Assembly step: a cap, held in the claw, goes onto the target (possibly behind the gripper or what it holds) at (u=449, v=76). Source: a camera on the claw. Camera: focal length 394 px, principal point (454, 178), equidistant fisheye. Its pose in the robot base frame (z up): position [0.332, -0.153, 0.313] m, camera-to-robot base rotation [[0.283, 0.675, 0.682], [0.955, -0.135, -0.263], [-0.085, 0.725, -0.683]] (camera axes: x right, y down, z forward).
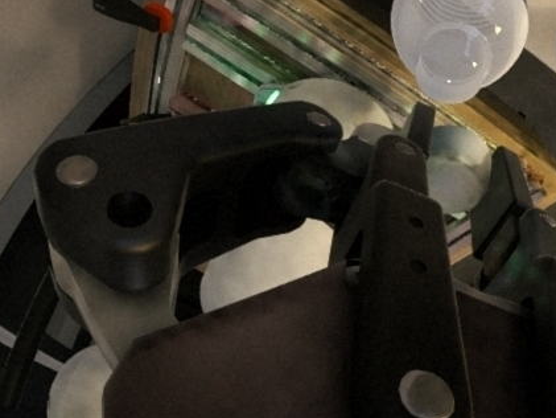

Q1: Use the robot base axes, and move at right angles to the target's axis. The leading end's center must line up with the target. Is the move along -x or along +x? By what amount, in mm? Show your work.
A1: Move right ≈ -5.1 mm, along [0.40, 0.92, 0.00]
Move to the far side ≈ -17.1 mm, along [0.92, -0.40, 0.00]
x: -5.1 × 0.4 + -17.1 × 0.92 = -17.8 mm
Answer: -x, 17.8 mm
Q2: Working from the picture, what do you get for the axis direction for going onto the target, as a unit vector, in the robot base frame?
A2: [0.00, 0.00, -1.00]
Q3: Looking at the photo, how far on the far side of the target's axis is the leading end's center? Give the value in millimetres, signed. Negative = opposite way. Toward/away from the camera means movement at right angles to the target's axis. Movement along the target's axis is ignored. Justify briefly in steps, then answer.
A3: Leading end at (451, 158), target at (449, 76)
Gap along the axis ≈ 23.5 mm
Pushed straight on, it lands at (457, 116)
Its miss has a component of 37.9 px to the far side
Scale that way ≈ 2.22 px/mm
Offset = 37.9 / 2.22 = 17.1 mm
Answer: 17.1
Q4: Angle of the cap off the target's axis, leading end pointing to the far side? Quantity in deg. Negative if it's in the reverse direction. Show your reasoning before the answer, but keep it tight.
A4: Leading end at (451, 158)
10 mm back along its center line: (446, 178)
If it were straight, that would be at (448, 180)
The difference has a component of 1.7 px to the near side
At about 2.15 px/mm, that's 1.7 / 2.15 = 0.8 mm
Its back end leans asin(0.8 / 10) = 5° that way, so its leading end points to the far side
Answer: 5
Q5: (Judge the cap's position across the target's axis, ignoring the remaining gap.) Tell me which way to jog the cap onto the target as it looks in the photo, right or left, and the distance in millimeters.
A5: Left, 5.1 millimeters
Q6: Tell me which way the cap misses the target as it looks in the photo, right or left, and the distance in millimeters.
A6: Right, 5.1 millimeters
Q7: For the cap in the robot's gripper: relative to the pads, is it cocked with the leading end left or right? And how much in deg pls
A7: Right, 1°
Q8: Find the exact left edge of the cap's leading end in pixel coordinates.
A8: (412, 150)
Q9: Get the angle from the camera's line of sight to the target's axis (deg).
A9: 32°
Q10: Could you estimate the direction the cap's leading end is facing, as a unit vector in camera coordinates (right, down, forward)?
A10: [0.15, -0.66, 0.74]
